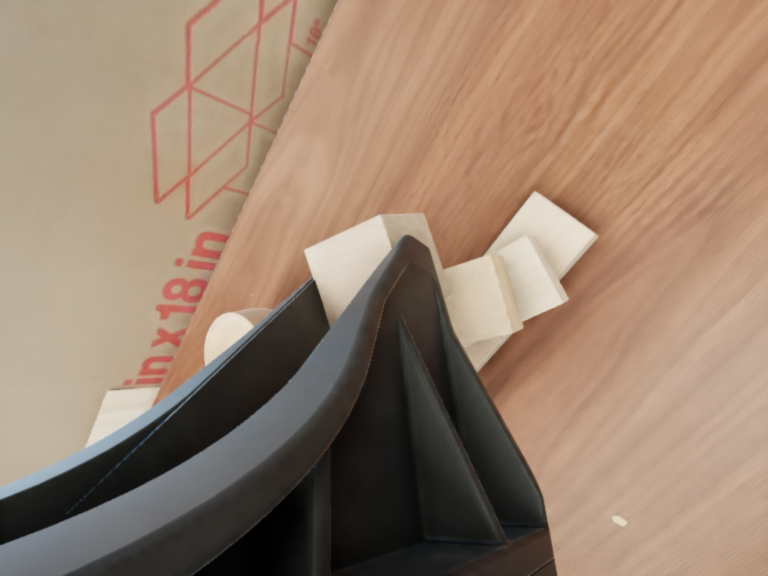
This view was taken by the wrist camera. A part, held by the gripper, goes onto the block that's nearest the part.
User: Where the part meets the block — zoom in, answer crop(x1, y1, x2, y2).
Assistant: crop(280, 140, 520, 380)
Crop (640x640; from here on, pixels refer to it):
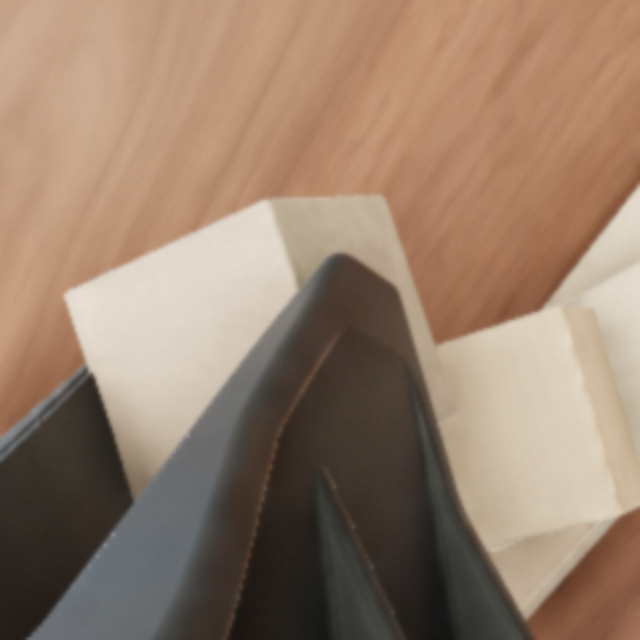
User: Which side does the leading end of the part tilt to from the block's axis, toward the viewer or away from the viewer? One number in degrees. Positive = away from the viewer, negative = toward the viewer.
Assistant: 1
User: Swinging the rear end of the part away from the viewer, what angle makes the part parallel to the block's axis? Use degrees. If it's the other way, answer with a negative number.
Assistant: 1
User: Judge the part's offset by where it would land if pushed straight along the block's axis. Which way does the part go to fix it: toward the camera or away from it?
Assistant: Toward the camera, 14.1 mm.
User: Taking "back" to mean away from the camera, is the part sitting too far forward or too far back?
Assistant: too far back
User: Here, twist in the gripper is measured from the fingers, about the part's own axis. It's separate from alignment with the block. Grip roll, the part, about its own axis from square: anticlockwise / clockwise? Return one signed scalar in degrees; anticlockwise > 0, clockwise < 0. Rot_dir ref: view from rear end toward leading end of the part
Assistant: 1
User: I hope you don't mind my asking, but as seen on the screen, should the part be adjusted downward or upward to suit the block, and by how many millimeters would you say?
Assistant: Downward, 14.8 mm
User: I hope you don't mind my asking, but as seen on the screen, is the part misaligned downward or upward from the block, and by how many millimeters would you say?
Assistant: Upward, 14.8 mm
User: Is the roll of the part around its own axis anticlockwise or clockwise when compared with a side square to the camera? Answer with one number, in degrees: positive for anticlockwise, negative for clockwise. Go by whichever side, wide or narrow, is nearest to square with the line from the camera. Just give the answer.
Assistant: 4
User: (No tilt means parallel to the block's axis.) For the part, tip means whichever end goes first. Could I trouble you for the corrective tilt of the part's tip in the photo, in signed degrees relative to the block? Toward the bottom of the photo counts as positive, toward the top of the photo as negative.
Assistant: +8°
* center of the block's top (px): (492, 435)
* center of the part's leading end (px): (322, 340)
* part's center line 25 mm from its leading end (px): (216, 370)
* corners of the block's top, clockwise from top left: (375, 363), (560, 302), (623, 517), (429, 560)
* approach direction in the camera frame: [0.54, -0.04, 0.84]
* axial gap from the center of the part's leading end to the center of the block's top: 19.8 mm
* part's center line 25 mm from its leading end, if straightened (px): (209, 341)
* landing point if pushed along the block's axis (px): (391, 340)
